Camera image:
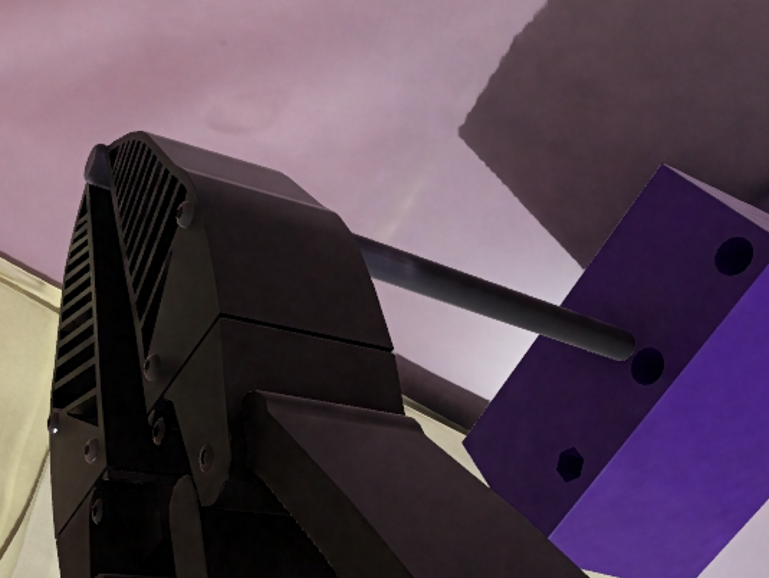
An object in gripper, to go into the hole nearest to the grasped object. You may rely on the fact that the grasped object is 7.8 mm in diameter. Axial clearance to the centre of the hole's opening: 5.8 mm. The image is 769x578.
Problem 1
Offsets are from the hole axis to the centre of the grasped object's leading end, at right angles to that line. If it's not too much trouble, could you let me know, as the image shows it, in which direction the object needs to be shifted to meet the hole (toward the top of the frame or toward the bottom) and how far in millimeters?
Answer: Toward the bottom of the frame, 2.7 mm
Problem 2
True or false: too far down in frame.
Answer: False
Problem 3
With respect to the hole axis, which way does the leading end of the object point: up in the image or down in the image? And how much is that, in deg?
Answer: 1 degree up
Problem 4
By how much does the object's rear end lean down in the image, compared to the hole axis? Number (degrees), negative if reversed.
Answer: 1
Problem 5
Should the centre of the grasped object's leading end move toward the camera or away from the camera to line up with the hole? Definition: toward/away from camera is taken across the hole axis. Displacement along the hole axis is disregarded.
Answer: Toward
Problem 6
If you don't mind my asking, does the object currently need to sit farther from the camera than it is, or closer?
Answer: closer
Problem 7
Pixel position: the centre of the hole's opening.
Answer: (647, 366)
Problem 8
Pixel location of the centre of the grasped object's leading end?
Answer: (624, 346)
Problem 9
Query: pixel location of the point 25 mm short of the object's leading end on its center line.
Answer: (548, 320)
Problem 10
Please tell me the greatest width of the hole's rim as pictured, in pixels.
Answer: 39
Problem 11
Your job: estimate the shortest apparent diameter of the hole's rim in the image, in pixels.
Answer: 32
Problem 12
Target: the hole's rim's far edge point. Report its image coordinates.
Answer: (632, 360)
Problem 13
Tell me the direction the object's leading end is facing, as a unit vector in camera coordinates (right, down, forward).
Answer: [0.88, 0.29, 0.37]
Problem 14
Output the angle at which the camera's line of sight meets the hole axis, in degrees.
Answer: 42
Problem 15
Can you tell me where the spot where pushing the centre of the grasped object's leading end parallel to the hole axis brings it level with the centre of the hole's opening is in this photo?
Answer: (641, 352)
